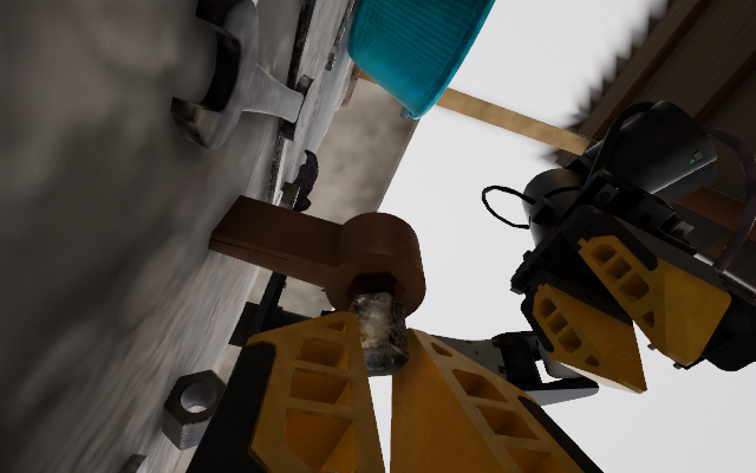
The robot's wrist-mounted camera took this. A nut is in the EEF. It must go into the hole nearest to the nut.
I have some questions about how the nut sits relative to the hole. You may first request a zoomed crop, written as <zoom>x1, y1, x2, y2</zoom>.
<zoom>310, 220, 470, 380</zoom>
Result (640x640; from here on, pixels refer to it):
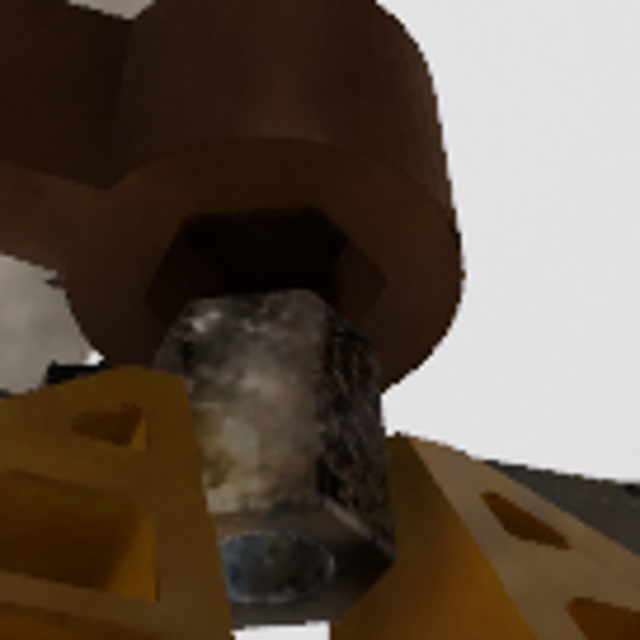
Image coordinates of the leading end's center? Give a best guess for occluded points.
[262, 361]
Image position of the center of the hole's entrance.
[264, 291]
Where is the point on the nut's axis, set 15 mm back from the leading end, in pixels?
[264, 524]
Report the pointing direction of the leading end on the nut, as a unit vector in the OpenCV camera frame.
[-0.02, -0.64, 0.77]
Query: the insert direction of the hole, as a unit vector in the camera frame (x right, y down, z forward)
[0.00, -0.58, 0.81]
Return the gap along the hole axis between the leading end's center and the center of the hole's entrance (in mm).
3 mm
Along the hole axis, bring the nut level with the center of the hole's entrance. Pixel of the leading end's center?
[262, 338]
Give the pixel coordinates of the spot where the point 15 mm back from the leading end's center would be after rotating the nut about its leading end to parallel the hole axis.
[260, 515]
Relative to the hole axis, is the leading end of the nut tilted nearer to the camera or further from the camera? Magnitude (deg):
Nearer, 4°
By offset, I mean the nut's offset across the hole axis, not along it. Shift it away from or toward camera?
Toward
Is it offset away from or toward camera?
Away
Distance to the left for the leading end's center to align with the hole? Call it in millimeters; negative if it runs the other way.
0
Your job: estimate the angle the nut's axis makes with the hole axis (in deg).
4°
